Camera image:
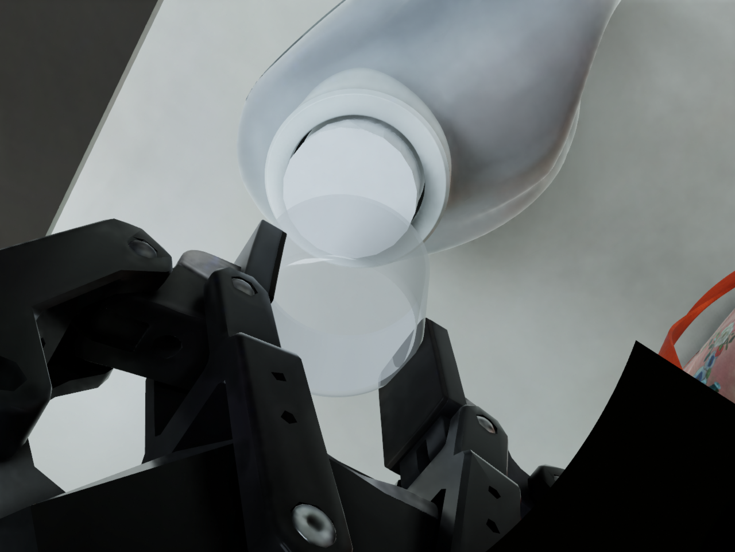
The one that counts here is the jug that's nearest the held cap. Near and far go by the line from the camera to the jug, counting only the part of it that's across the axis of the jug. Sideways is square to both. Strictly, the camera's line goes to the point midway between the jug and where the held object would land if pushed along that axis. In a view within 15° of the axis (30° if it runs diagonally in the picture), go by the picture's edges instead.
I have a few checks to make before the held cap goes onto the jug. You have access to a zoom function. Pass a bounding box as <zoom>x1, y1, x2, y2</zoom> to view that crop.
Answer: <zoom>130, 110, 490, 470</zoom>
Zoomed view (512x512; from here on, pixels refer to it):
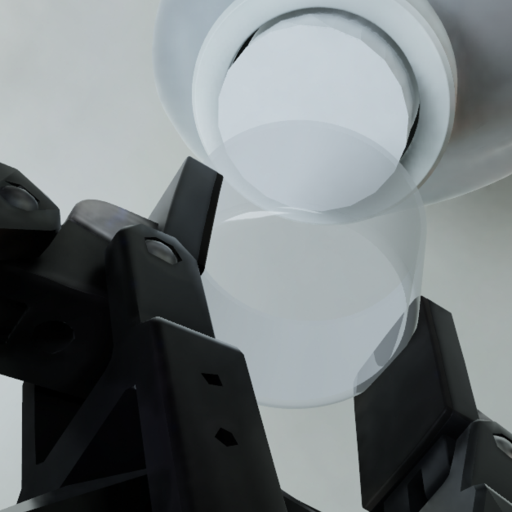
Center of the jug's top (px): (311, 121)
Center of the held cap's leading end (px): (304, 228)
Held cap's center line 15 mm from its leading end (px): (294, 274)
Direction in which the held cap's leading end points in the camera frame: [0.09, -0.55, 0.83]
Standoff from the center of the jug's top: 28 mm
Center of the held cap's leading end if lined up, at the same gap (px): (284, 167)
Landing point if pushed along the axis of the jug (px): (328, 176)
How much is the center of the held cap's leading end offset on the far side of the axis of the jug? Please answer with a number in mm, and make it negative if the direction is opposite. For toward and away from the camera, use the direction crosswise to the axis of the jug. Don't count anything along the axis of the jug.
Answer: 9
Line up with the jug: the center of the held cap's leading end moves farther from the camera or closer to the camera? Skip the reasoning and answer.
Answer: Closer
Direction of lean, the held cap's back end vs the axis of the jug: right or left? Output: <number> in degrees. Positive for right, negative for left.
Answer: 8
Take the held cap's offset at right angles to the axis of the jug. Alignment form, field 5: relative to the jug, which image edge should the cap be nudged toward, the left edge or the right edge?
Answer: Left edge
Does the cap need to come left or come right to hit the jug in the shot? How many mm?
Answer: Left, 8 mm
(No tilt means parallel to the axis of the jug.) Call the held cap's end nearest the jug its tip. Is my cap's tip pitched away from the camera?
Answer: No.
